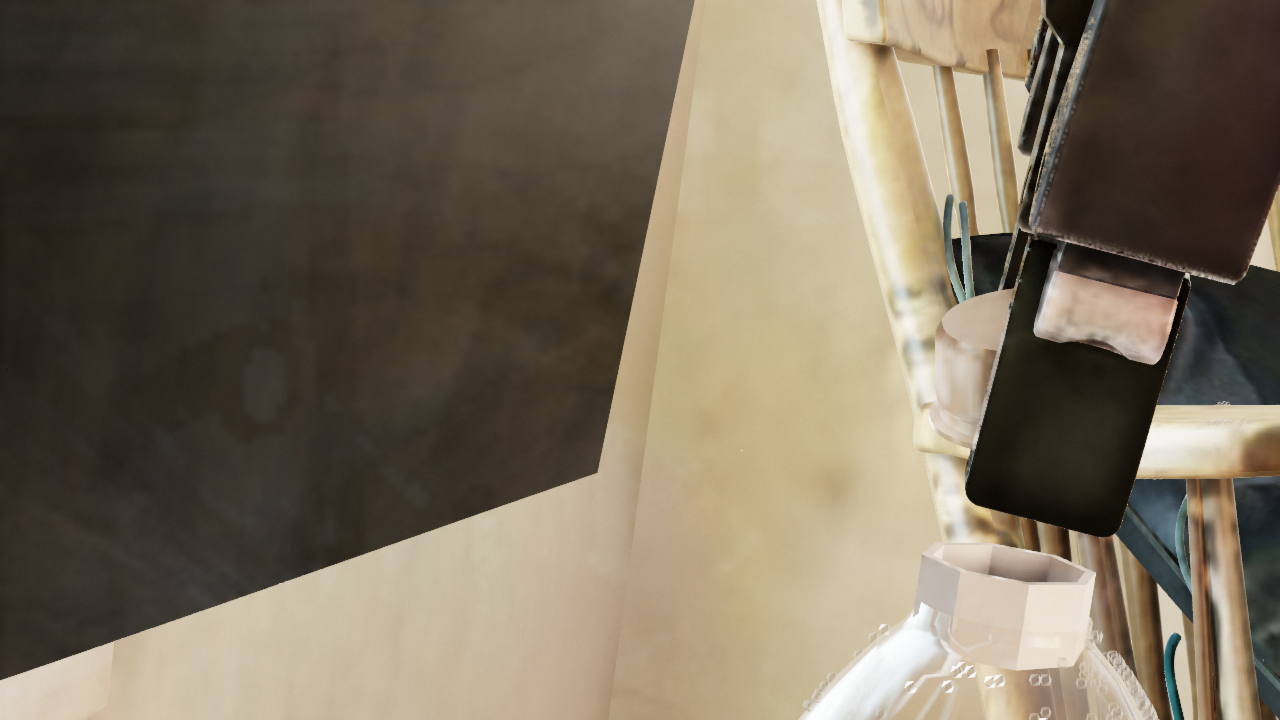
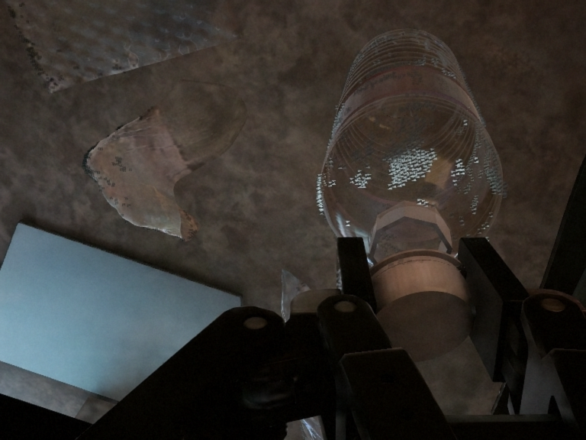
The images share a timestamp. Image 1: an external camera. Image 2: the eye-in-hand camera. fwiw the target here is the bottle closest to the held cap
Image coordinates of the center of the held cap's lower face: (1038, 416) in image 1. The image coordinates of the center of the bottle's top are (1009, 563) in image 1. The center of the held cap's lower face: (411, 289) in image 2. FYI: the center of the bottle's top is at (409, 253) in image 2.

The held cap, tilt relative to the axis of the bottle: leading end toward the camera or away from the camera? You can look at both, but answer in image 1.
Away

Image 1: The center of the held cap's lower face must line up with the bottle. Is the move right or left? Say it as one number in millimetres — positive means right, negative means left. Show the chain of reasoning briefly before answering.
Leading end at (1038, 416), bottle at (1009, 563)
Gap along the axis ≈ 21.3 mm
Pushed straight on, it lands at (1015, 564)
Its miss has a component of 6.4 px right
Scale that way ≈ 7.21 px/mm
Offset = 6.4 / 7.21 = 0.9 mm
Final answer: -0.9

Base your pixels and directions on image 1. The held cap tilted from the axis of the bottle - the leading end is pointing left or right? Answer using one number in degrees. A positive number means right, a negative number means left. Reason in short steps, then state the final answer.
Leading end at (1038, 416)
10 mm back along its center line: (1035, 348)
If it were straight, that would be at (1049, 345)
The difference has a component of 13.0 px left
At about 7.3 px/mm, that's 13.0 / 7.3 = 1.8 mm
Its back end leans asin(1.8 / 10) = 10° that way, so its leading end points right
Final answer: +10

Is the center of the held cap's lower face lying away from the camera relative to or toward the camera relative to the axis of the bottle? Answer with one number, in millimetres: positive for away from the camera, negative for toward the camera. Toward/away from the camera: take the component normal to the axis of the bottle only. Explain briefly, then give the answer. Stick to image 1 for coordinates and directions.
Image 1: leading end at (1038, 416), bottle at (1009, 563)
Image 2: leading end at (411, 289), bottle at (409, 253)
Let g be the gap along the axis, d the offset away from image 1's camera, and s the offset to the right in image 1
s ≈ 0.9 mm
In image 1 it looks 20.8 mm out along the axis: 0.98 g + 0.2 d = 20.8
In image 2 it looks 0.3 mm across the axis (right is positive): -0.99 d + 0.15 s = 0.3
Solving: g = 21.3 mm, d = -0.2 mm
Final answer: -0.2

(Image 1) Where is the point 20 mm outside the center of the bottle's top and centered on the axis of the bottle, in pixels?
(1030, 423)

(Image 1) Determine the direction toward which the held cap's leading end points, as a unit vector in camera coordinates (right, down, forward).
[0.08, 0.94, 0.34]

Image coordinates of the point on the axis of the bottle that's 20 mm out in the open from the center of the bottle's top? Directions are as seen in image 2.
(410, 290)

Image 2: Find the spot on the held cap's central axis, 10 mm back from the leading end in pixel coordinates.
(420, 317)

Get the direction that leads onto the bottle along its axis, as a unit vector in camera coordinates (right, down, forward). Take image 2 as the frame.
[0.15, -0.45, 0.88]

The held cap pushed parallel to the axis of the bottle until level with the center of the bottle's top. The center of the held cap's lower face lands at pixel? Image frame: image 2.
(410, 250)
